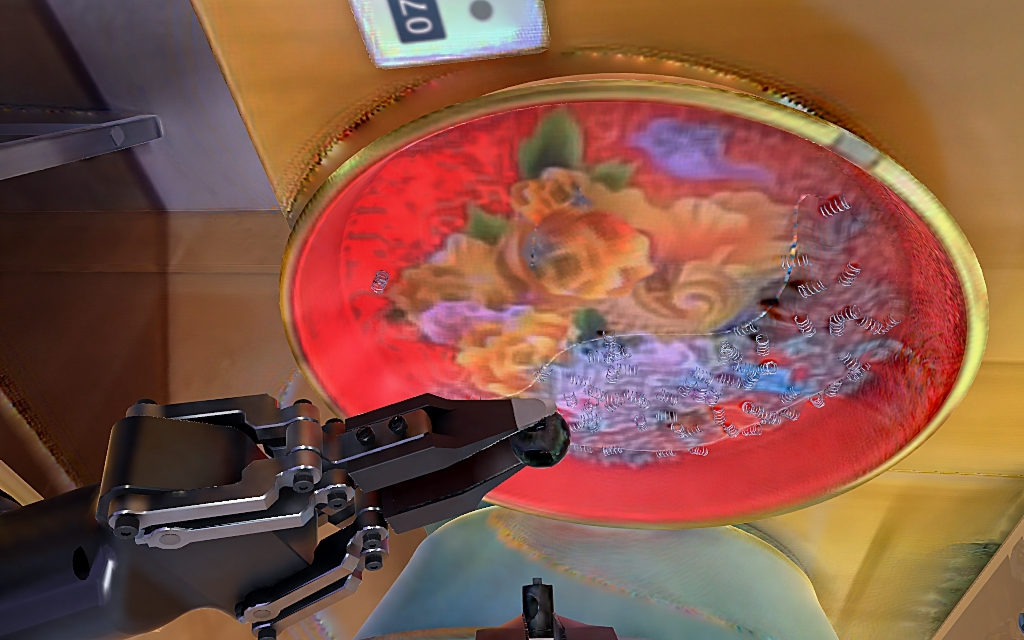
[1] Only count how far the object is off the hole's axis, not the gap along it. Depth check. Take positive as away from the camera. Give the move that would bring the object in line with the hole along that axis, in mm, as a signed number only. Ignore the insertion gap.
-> -2
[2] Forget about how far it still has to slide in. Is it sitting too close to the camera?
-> No
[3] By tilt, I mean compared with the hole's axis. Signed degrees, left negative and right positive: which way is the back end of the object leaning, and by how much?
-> +9°
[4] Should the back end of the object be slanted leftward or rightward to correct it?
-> It should be slanted leftward.
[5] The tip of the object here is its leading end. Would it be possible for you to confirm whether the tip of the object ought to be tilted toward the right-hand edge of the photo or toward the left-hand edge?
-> It ought to be tilted toward the right-hand edge.
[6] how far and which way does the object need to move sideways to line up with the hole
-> 4 mm left
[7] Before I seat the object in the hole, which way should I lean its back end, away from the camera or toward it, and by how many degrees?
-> Toward the camera, by 14 degrees.
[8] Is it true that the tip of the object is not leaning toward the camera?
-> No
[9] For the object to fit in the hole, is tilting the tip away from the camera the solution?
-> Yes
